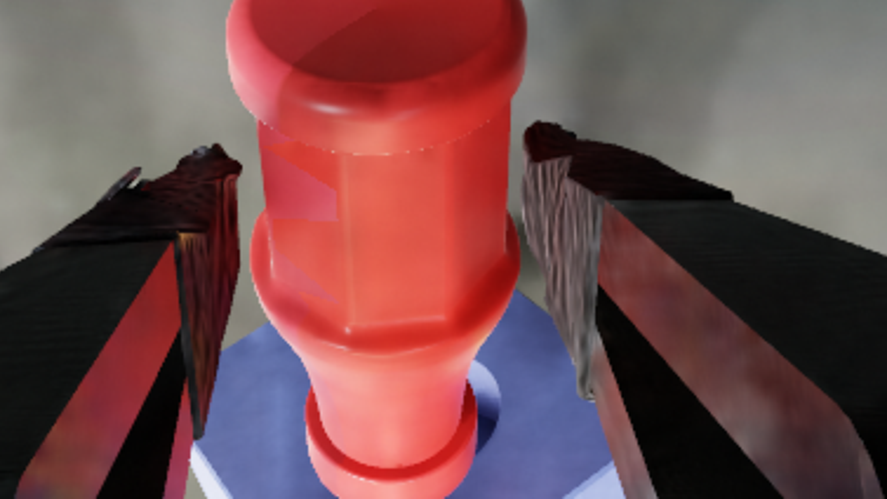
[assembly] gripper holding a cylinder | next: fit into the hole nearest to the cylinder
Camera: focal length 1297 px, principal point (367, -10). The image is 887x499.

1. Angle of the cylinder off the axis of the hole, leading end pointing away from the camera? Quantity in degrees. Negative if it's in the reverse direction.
13
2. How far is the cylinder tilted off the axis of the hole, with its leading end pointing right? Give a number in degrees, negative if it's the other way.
-12
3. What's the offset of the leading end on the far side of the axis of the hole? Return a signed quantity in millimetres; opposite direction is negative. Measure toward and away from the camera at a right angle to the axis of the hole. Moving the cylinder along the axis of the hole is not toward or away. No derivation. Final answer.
-18.3
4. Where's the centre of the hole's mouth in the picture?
(412, 416)
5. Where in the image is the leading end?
(392, 442)
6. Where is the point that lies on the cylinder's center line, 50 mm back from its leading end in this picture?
(382, 179)
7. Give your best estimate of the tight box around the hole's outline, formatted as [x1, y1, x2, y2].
[326, 351, 500, 490]
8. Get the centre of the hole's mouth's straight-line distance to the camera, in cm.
21.2 cm
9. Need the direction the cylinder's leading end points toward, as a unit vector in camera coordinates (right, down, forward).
[0.03, 0.81, 0.59]
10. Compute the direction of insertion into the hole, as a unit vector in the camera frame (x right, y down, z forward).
[0.29, 0.86, 0.42]
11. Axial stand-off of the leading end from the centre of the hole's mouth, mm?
14.1 mm
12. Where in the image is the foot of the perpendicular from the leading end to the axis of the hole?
(387, 349)
